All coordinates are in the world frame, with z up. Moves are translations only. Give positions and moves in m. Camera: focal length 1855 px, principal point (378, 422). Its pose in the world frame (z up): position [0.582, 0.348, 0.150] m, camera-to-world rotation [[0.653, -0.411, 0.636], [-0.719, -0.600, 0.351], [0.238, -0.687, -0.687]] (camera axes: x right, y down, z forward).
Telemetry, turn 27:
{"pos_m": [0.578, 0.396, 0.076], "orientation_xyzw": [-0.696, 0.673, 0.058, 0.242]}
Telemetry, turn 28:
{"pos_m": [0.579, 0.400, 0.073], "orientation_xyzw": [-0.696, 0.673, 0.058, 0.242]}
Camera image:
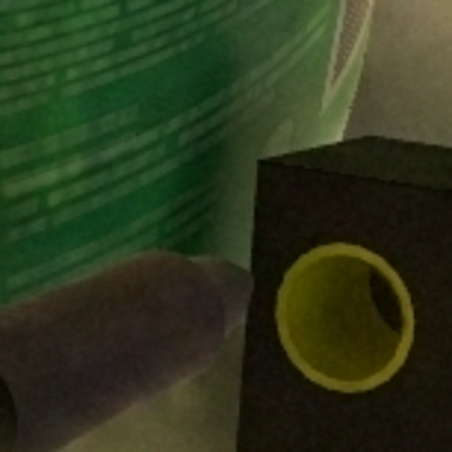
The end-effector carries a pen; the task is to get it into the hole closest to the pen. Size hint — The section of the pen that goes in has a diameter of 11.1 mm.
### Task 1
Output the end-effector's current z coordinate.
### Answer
0.073 m

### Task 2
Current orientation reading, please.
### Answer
[-0.696, 0.673, 0.058, 0.242]

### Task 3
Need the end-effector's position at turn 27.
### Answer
[0.578, 0.396, 0.076]

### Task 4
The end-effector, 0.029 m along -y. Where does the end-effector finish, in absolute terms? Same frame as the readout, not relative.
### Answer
[0.579, 0.371, 0.073]

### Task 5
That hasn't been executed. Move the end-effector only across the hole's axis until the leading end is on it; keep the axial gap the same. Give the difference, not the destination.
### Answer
[0.000, -0.006, -0.003]
